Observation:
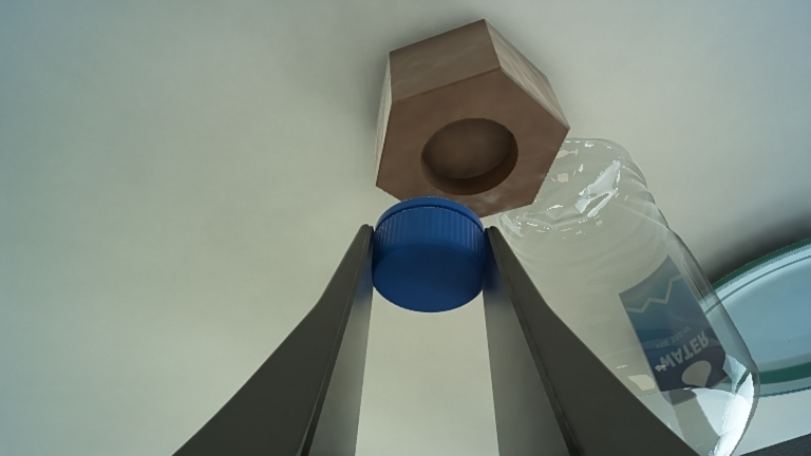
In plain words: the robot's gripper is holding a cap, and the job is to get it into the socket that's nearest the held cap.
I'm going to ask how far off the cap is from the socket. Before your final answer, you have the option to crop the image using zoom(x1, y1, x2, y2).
zoom(240, 30, 590, 380)
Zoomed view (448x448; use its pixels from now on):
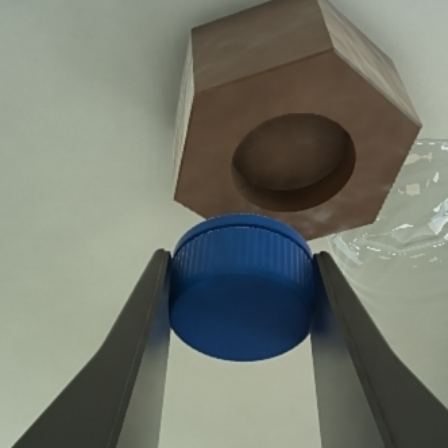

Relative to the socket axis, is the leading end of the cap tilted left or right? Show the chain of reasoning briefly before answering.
Leading end at [242, 265]
10 mm back along its center line: [241, 301]
If it were straight, that would be at [246, 301]
The difference has a component of 4.8 px left
At about 4.92 px/mm, that's 4.8 / 4.92 = 1.0 mm
Its tail end leans asin(1.0 / 10) = 6° that way, so its leading end points right
Answer: Right

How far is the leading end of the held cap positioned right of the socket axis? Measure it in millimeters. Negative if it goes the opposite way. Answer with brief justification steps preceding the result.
Leading end at [242, 265], socket at [293, 166]
Gap along the axis ≈ 33.4 mm
Pushed straight in, it lands at [231, 167]
Its miss has a component of 60.9 px left
Scale that way ≈ 4.02 px/mm
Offset = 60.9 / 4.02 = 15.1 mm
Answer: -15.1

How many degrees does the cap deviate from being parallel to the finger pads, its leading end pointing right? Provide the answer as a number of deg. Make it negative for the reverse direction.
2

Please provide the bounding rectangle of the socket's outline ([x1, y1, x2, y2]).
[231, 113, 356, 212]

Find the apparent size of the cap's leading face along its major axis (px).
142

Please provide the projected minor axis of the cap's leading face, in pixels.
97

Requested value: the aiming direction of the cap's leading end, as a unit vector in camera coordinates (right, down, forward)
[0.06, -0.71, 0.70]
